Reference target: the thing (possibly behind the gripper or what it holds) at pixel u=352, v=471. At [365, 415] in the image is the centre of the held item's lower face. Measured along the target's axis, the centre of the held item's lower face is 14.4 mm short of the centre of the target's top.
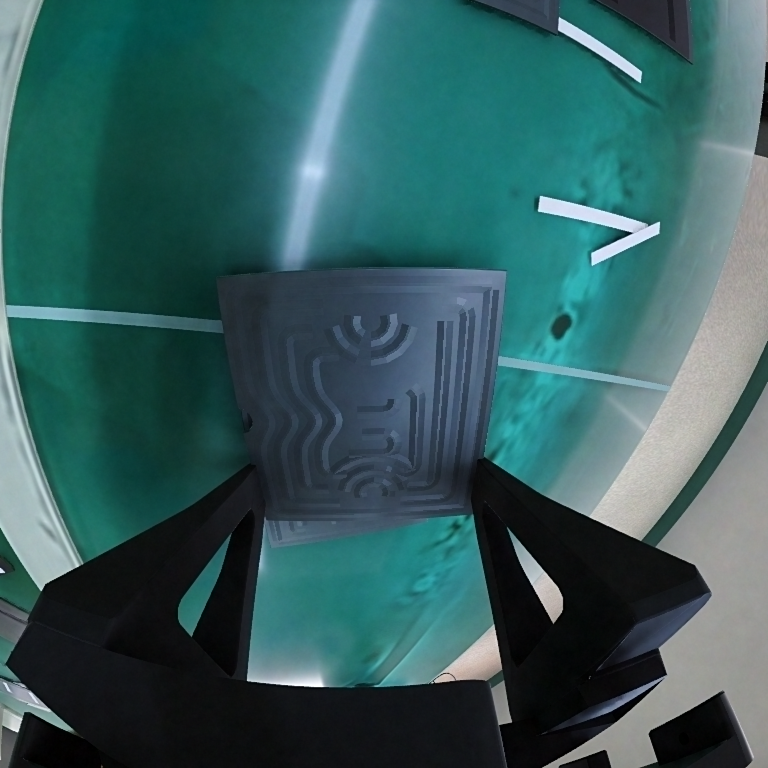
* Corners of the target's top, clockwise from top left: [234, 383], [461, 363], [428, 522], [270, 549]
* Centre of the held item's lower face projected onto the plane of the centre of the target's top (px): [353, 387]

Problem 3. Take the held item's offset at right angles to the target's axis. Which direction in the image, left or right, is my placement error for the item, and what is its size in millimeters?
Right, 9.6 mm

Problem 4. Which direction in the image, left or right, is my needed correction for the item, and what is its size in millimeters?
Left, 9.6 mm

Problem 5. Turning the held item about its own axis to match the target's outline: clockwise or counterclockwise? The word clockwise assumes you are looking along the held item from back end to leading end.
Clockwise

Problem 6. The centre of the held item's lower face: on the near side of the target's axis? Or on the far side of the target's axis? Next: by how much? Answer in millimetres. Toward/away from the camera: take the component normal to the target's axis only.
Near side, 33.7 mm

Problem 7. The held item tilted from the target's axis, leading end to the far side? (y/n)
Yes

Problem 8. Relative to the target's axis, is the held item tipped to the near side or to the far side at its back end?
Near side

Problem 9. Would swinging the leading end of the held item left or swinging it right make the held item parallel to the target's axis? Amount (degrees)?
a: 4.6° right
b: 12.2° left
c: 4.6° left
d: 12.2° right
b

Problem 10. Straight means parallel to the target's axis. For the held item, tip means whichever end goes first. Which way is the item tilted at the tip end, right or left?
Right

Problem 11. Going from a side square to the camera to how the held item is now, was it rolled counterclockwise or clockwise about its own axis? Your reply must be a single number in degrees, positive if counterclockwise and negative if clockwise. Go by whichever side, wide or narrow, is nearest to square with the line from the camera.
1.3
